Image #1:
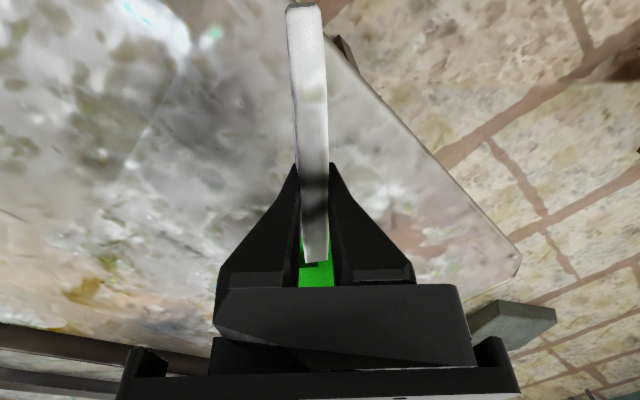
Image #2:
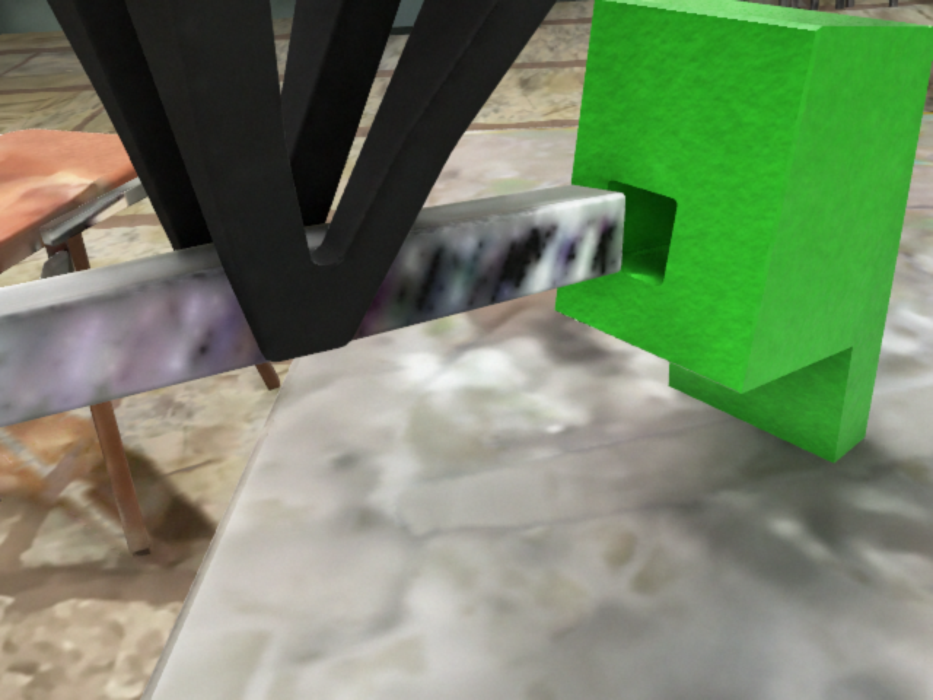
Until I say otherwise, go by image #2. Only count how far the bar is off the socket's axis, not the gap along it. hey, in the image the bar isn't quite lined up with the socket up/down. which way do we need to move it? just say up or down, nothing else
down
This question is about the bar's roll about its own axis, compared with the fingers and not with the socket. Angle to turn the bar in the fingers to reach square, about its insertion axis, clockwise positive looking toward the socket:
+8°
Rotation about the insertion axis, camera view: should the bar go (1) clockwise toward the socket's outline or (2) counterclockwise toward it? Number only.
1
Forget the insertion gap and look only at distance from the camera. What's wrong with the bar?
Too far from the camera.
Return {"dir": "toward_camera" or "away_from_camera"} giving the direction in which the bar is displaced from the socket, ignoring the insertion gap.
{"dir": "away_from_camera"}
